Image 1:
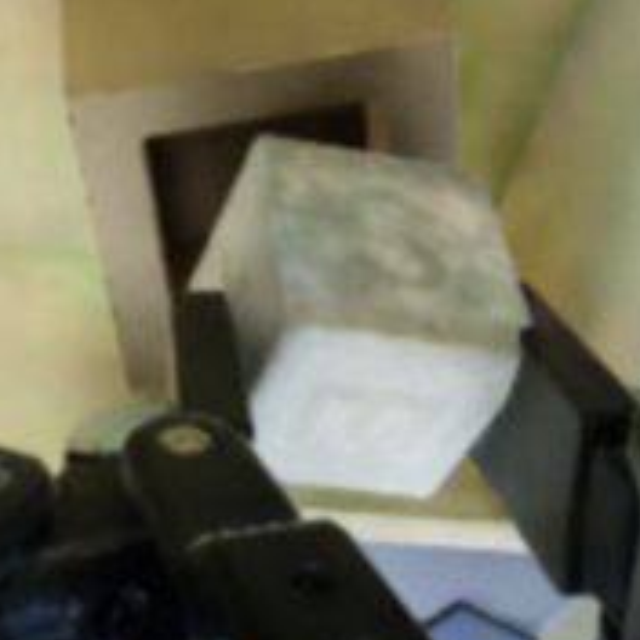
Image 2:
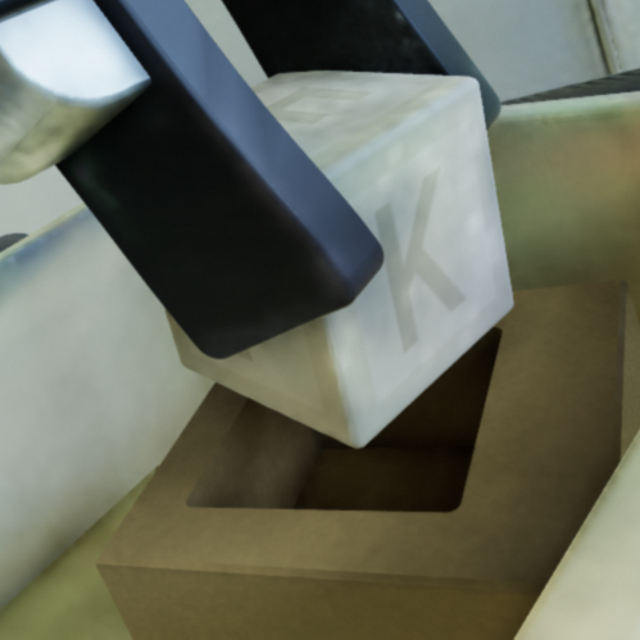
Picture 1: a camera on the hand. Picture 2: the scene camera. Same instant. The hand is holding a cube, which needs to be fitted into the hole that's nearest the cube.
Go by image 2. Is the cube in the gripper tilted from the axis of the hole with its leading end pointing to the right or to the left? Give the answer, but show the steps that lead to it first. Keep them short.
Leading end at (343, 339)
30 mm back along its center line: (291, 116)
If it were straight, that would be at (260, 119)
The difference has a component of 29.3 px to the right
At about 8.79 px/mm, that's 29.3 / 8.79 = 3.3 mm
Its back end leans asin(3.3 / 30) = 6° that way, so its leading end points to the left
Answer: Left
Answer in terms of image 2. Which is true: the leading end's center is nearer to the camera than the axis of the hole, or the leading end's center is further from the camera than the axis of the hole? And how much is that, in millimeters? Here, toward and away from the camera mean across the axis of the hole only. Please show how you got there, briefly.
Image 2: leading end at (343, 339), hole at (350, 412)
Image 1: leading end at (327, 232), hole at (273, 215)
Let g be the gap along the axis, d the offset away from image 2's camera, and s the offset to the right in image 2
s ≈ 2.4 mm
In image 2 it looks 8.3 mm out along the axis: 0.84 g + 0.54 d - 0.01 s = 8.3
In image 1 it looks 6.3 mm across the axis (right is positive): 0.92 d + 0.4 s = 6.3
Solving: g = 6.2 mm, d = 5.8 mm
Answer: 5.8 mm further
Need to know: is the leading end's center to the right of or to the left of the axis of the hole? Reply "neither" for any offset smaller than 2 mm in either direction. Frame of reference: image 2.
Right
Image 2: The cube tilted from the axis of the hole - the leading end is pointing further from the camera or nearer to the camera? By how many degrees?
5° further
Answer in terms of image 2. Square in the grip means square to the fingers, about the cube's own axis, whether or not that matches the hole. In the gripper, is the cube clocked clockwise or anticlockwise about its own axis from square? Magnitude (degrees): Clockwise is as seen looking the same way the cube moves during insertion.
14° clockwise
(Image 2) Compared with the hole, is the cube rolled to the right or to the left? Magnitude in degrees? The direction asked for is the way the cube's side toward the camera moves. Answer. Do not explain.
24° left
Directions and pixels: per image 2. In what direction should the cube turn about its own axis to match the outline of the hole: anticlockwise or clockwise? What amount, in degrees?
24° anticlockwise
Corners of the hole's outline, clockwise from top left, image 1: (137, 138), (388, 96), (395, 284), (172, 319)
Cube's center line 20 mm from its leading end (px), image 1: (352, 351)
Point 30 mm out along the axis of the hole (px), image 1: (308, 370)
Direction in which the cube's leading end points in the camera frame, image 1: [-0.03, -0.75, 0.66]
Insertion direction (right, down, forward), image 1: [-0.03, -0.65, 0.76]
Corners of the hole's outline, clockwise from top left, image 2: (279, 346), (503, 326), (458, 512), (182, 507)
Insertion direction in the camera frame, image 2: [0.36, 0.90, 0.24]
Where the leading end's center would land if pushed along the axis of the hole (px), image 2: (359, 380)
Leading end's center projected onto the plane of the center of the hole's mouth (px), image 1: (319, 203)
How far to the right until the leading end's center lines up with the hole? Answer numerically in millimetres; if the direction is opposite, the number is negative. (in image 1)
-6.3
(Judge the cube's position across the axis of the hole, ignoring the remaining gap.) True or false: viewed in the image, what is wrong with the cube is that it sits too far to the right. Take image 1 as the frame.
True
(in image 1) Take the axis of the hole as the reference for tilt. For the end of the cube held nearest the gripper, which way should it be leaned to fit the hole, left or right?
right
